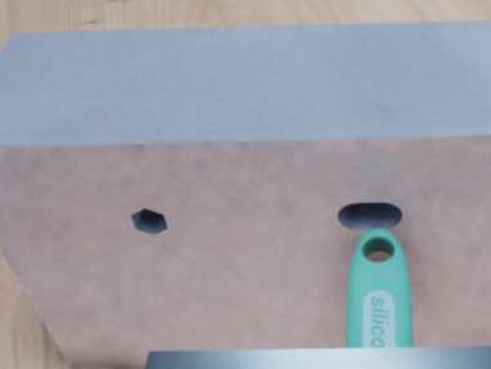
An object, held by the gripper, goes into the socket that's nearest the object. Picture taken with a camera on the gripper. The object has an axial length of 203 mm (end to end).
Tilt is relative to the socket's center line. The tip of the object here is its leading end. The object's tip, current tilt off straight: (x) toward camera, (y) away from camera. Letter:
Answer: x
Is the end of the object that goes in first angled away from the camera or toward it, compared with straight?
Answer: toward
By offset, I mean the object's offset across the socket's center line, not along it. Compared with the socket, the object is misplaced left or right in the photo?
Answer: Right
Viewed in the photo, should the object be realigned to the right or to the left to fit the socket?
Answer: Left
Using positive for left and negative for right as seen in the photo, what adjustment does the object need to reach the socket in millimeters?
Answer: +2 mm
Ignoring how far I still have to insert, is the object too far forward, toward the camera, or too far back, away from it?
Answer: It's too far back.
